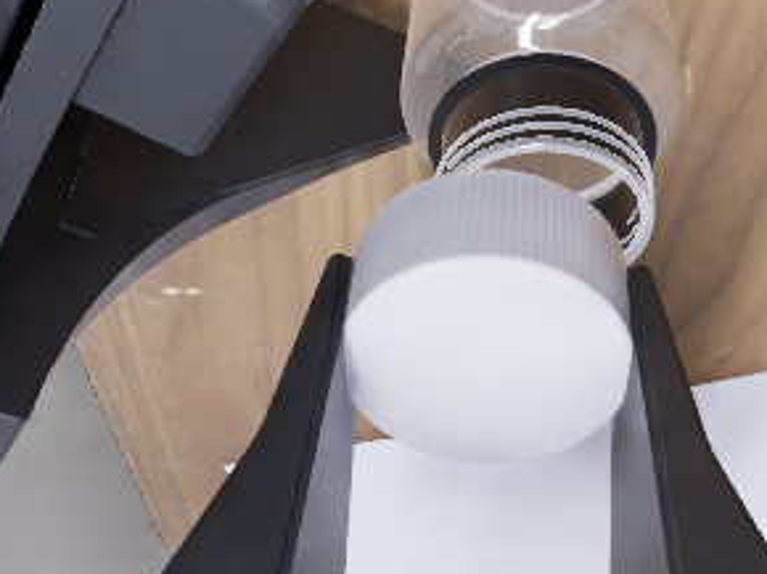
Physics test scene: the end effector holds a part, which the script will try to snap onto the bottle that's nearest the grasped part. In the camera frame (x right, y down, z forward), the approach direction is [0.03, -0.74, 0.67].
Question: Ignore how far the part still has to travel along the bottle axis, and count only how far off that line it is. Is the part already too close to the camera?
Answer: Yes

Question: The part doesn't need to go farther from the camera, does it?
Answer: Yes, it does.

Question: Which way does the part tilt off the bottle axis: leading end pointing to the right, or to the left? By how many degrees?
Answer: 0 degrees

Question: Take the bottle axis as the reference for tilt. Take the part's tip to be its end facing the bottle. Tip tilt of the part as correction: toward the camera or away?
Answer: As correction, the tip should be tilted 9° toward the camera.

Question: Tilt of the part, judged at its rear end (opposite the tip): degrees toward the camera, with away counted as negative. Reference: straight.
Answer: 9°

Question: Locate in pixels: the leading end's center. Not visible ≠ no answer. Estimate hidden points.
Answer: (484, 273)

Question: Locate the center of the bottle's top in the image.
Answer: (543, 225)

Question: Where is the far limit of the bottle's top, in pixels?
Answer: (540, 296)

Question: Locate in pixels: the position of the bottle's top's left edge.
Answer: (431, 224)

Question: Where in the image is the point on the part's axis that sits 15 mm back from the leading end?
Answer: (480, 352)

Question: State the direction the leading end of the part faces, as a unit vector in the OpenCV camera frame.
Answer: [0.04, -0.63, 0.77]

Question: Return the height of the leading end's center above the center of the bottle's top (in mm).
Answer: 13 mm

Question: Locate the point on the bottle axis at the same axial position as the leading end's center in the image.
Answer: (544, 296)

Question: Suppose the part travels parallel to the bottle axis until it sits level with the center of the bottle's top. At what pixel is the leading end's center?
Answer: (487, 201)
